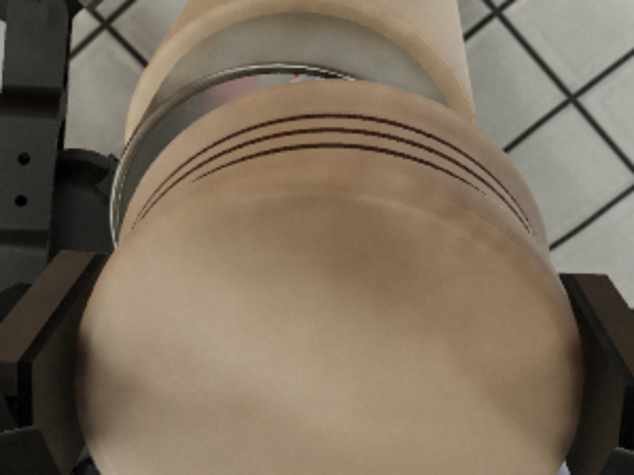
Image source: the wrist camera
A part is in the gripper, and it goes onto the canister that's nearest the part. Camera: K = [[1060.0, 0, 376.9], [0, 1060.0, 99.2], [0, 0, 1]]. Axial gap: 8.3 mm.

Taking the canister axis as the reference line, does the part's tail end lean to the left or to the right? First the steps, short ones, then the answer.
Leading end at [334, 276]
30 mm back along its center line: [329, 406]
If it were straight, that would be at [320, 405]
The difference has a component of 8.6 px to the right
At about 8.0 px/mm, that's 8.6 / 8.0 = 1.1 mm
Its tail end leans asin(1.1 / 30) = 2° that way, so its leading end points to the left
Final answer: right
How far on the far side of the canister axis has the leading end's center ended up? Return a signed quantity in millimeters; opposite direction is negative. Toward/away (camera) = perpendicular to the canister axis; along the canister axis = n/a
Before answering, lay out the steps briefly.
Leading end at [334, 276], canister at [288, 231]
Gap along the axis ≈ 8.3 mm
Pushed straight on, it lands at [337, 248]
Its miss has a component of 9.9 px further from the camera
Scale that way ≈ 5.52 px/mm
Offset = 9.9 / 5.52 = 1.8 mm
Final answer: 1.8
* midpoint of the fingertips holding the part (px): [332, 327]
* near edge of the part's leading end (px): [366, 79]
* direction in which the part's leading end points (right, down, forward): [-0.02, -0.38, 0.92]
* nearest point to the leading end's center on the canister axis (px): [282, 258]
